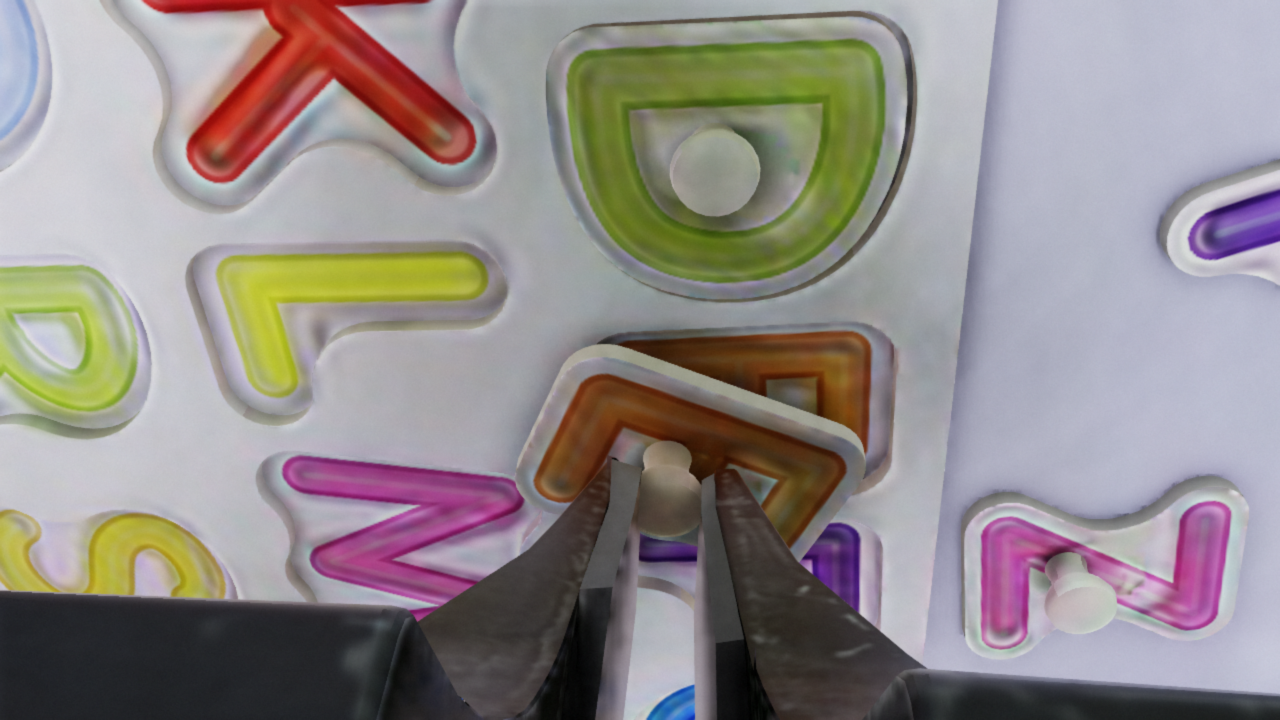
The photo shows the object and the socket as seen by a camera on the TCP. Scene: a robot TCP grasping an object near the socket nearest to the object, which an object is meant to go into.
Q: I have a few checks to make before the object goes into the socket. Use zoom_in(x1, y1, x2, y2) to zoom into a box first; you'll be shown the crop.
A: zoom_in(350, 0, 1060, 710)
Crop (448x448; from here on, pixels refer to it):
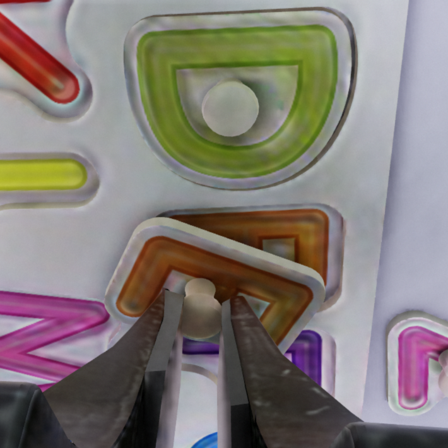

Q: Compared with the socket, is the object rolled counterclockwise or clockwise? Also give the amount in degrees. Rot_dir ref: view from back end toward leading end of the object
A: 28° clockwise

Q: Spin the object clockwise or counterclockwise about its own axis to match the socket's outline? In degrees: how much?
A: 28° counterclockwise

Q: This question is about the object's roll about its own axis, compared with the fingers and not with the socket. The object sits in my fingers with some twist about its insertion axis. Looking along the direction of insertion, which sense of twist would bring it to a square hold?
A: Counterclockwise

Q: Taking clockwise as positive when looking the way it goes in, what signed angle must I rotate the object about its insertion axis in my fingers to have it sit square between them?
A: -20°

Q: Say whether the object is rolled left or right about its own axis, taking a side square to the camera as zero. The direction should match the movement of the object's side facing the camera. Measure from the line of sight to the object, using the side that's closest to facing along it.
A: Right

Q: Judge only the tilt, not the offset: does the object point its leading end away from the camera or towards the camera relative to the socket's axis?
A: Towards

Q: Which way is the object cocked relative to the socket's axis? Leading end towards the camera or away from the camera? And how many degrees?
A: 6° towards
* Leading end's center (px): [213, 291]
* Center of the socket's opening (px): [246, 263]
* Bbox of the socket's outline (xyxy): [147, 203, 345, 318]
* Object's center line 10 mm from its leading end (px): [212, 323]
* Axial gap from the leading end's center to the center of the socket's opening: 11 mm
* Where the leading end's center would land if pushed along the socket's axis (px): [213, 263]
